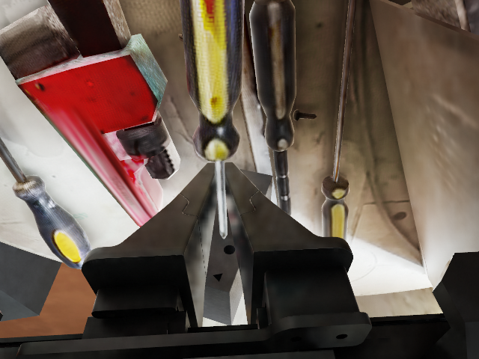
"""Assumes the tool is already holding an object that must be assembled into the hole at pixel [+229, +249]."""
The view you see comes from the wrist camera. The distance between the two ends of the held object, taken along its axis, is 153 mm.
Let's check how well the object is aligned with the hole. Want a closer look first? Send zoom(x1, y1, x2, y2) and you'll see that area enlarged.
zoom(180, 170, 280, 270)
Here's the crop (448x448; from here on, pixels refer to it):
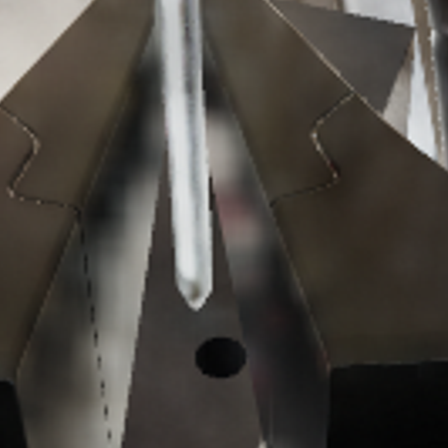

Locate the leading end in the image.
(195, 304)

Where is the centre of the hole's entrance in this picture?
(220, 357)

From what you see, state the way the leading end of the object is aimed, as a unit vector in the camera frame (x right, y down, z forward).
[-0.02, 0.73, 0.69]

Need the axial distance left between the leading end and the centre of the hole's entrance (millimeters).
0.1 mm

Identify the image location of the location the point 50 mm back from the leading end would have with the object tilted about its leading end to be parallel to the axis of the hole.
(176, 15)

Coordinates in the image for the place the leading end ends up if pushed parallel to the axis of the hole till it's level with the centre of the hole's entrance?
(196, 304)

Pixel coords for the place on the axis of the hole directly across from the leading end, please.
(220, 356)

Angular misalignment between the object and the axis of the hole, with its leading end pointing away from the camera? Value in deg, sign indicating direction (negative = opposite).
1

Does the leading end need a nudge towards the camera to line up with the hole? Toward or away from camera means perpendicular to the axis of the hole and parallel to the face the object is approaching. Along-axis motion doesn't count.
yes

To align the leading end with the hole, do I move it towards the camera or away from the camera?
towards

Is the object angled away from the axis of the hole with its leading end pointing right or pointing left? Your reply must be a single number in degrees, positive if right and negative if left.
-1

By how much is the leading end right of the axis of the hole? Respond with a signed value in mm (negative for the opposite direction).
-2.7
